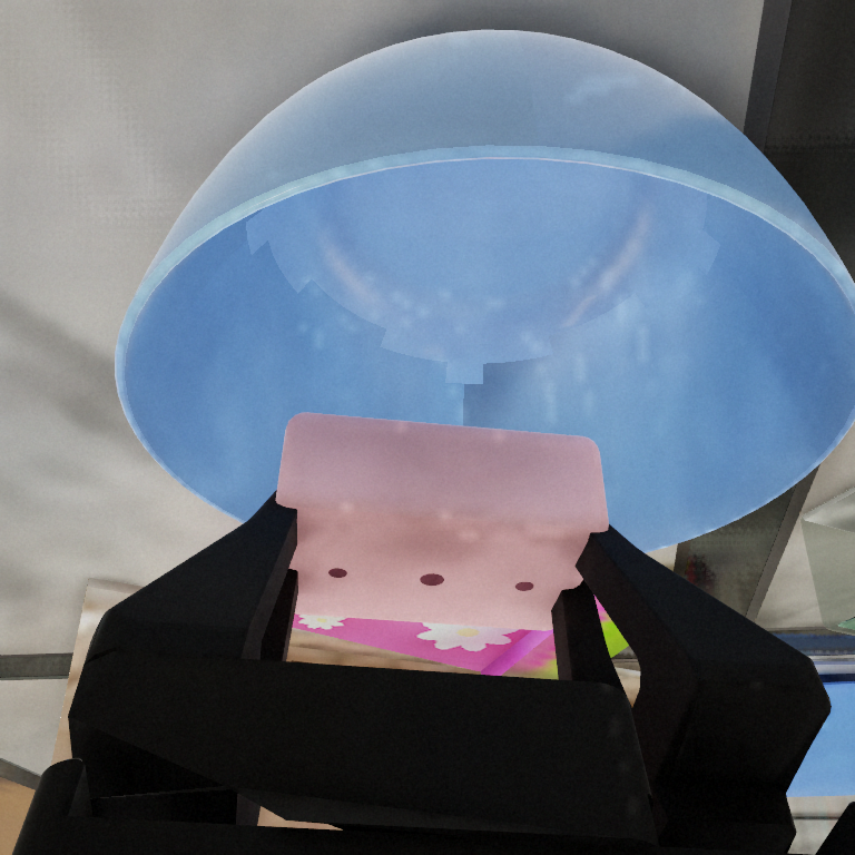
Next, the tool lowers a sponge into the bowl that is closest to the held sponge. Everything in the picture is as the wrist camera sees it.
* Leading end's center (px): (433, 480)
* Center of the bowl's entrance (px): (485, 431)
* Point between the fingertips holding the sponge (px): (432, 504)
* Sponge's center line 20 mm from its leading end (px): (432, 560)
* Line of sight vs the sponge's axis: 55.1°
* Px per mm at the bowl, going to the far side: 2.6
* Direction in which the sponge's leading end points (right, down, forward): [0.01, -0.79, 0.62]
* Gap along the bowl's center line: 3.7 mm
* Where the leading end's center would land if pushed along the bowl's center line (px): (433, 465)
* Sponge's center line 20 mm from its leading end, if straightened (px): (431, 564)

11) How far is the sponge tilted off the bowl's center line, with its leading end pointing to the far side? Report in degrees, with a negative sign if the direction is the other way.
+6.0

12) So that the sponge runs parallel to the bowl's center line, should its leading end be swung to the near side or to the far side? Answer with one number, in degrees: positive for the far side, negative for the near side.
-6.0

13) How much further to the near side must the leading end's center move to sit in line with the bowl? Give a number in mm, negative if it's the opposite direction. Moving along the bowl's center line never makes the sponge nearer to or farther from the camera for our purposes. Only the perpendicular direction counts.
+14.1
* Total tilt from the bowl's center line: 6.0°
